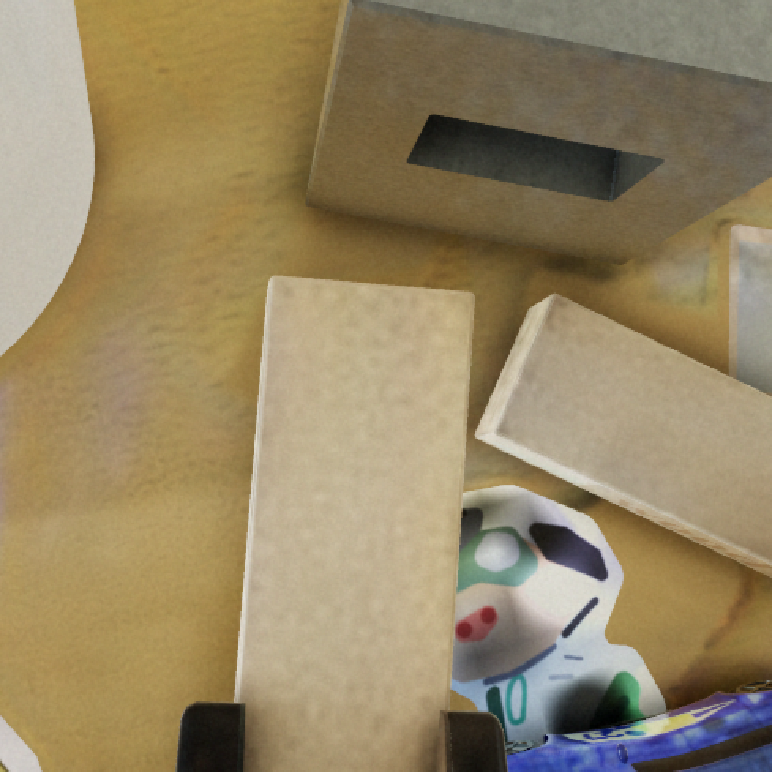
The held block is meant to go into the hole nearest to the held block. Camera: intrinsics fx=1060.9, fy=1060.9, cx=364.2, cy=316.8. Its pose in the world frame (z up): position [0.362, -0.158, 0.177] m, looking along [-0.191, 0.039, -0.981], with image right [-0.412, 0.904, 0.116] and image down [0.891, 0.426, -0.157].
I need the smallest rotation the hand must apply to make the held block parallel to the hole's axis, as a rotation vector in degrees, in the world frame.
[1, -4, -6]
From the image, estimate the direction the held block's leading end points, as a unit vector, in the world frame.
[-0.93, -0.36, 0.07]
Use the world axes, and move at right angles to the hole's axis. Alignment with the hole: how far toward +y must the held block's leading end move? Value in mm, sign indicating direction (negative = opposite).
18
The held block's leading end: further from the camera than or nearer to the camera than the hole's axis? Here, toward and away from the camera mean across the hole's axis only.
Nearer
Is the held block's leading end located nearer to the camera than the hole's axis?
Yes
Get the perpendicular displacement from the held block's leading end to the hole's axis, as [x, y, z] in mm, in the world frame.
[-5.0, 18.2, -3.2]
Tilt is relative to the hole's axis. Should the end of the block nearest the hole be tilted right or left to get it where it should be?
right
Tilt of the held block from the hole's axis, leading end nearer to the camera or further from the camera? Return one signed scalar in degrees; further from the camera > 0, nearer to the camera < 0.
-5.0
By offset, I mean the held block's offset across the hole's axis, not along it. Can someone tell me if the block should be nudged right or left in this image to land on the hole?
It should be nudged right.
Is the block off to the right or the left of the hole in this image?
The left
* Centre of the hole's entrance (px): (528, 161)
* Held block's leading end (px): (367, 289)
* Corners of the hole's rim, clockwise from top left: (430, 113), (667, 159), (612, 202), (405, 162)
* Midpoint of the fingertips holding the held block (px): (334, 739)
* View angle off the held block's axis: 83.2 degrees
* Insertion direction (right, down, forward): [0.16, -0.97, 0.17]
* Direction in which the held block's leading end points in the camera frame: [0.07, -0.99, 0.09]
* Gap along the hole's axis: 22 mm
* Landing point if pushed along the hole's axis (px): (393, 126)
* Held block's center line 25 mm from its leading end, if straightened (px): (334, 489)
